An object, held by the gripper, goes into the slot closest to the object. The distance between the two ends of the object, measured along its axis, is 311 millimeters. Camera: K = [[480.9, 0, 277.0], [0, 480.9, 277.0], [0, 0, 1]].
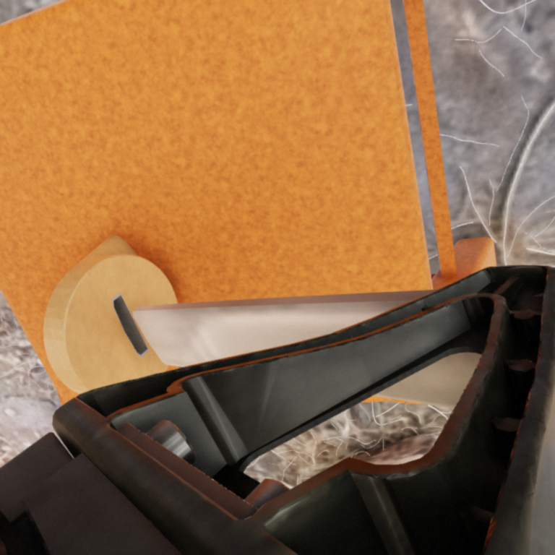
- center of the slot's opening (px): x=129, y=326
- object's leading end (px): x=151, y=336
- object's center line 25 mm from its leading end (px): x=180, y=338
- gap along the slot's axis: 14 mm
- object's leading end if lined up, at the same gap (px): x=152, y=328
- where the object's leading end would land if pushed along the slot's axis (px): x=129, y=335
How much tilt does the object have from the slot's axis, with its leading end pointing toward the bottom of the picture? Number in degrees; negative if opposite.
0
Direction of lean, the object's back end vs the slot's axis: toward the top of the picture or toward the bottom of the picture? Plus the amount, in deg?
0°
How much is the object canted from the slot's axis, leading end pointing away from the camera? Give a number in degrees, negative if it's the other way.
18
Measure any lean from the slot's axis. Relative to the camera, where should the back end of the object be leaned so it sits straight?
Away from the camera
